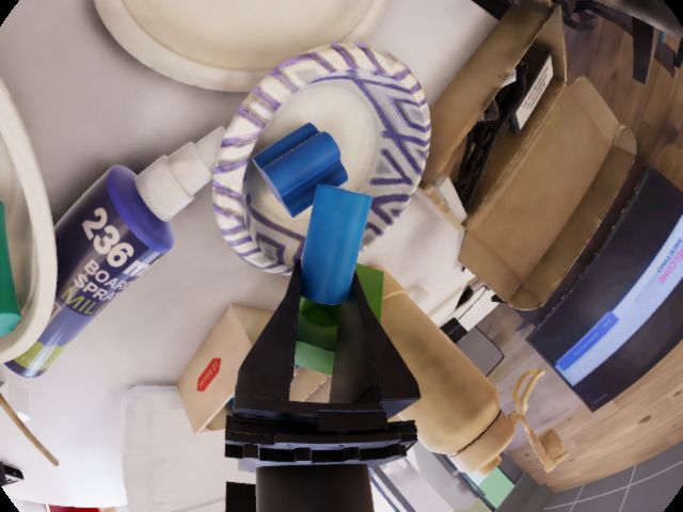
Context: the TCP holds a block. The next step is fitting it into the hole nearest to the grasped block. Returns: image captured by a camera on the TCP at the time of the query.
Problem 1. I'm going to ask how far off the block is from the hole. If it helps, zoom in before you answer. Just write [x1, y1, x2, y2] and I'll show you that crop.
[160, 190, 410, 440]
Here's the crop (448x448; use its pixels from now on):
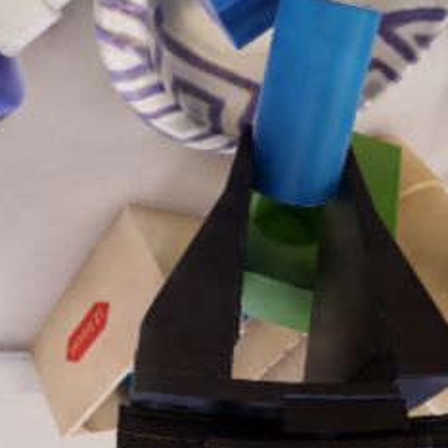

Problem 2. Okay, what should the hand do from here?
Tilt the block's rear end 5.5° to the right and 20.0° toward the viewer, pivoting on its leading end. Move the block 3.6 mm to the right and 15.2 mm away from the viewer. Then slide it straight in.

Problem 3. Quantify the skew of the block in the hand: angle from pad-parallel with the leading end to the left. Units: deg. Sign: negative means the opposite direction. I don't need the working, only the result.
-2.2

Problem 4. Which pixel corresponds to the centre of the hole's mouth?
(291, 213)

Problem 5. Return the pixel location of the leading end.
(289, 184)

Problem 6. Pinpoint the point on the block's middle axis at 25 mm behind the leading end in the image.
(306, 109)

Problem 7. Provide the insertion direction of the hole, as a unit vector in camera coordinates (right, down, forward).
[-0.27, 0.77, 0.57]

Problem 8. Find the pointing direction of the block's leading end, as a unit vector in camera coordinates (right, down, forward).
[-0.22, 0.94, 0.26]

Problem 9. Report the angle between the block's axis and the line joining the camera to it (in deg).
66.9°

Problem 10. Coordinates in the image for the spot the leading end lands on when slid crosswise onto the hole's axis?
(310, 159)

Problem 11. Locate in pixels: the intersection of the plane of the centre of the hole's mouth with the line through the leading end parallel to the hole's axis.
(271, 239)
